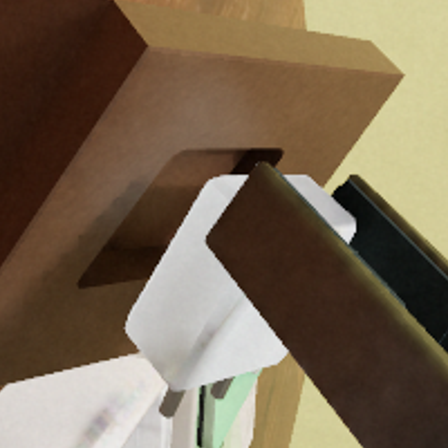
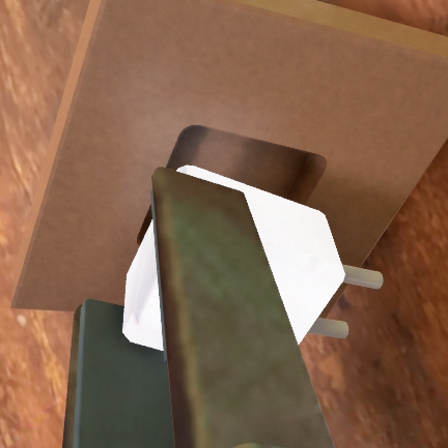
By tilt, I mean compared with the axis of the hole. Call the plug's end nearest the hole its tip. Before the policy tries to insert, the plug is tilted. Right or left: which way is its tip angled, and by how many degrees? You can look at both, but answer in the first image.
Left, 8.2 degrees

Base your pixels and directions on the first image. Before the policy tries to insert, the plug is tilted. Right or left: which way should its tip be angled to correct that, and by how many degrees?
Right, 8.2 degrees

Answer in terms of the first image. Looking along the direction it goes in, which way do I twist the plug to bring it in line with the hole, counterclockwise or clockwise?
Twist it 2.2° counterclockwise.

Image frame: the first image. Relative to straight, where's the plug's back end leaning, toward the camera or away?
It's leaning toward the camera.

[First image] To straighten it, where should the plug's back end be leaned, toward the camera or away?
It should be leaned away from the camera.

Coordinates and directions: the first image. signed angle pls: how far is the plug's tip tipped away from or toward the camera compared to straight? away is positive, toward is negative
+4.0°

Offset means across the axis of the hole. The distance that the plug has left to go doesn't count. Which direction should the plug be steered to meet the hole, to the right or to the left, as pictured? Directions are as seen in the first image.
It should be steered to the left.

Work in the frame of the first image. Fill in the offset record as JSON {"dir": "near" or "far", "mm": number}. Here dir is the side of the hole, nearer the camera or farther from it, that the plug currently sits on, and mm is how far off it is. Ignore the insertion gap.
{"dir": "near", "mm": 4.6}

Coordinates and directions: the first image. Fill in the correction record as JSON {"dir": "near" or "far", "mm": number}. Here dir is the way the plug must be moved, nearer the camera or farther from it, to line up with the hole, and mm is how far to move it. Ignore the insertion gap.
{"dir": "far", "mm": 4.6}
